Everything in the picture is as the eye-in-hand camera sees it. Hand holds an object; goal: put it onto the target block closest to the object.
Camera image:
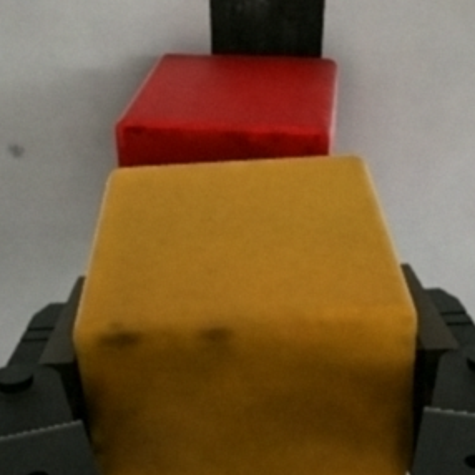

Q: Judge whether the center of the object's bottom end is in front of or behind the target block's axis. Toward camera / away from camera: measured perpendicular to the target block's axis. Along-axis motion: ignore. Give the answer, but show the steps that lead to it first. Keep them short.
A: Leading end at (242, 262), target block at (220, 225)
Gap along the axis ≈ 21.4 mm
Pushed straight on, it lands at (255, 207)
Its miss has a component of 26.5 px toward the viewer
Scale that way ≈ 3.83 px/mm
Offset = 26.5 / 3.83 = 6.9 mm
=> In front

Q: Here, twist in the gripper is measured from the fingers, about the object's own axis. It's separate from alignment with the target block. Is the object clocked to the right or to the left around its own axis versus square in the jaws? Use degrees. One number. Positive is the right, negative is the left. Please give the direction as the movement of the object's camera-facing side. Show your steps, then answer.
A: Across its leading end, its midline runs from (124, 268) to (360, 255)
Square in the fingers, that would run from (123, 267) to (360, 257)
So it's rolled about 1° to the left
=> -1

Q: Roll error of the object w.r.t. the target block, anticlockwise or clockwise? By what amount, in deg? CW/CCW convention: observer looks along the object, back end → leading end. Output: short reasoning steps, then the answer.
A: Across its leading end, its midline runs from (124, 268) to (360, 255)
Matched to the target block, that would run from (123, 265) to (360, 259)
So it's rolled about 2° anticlockwise
=> Anticlockwise, 2 degrees
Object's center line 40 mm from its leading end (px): (249, 413)
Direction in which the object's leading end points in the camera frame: [-0.01, -0.47, 0.88]
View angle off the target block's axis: 33 degrees
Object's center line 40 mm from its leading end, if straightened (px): (205, 406)
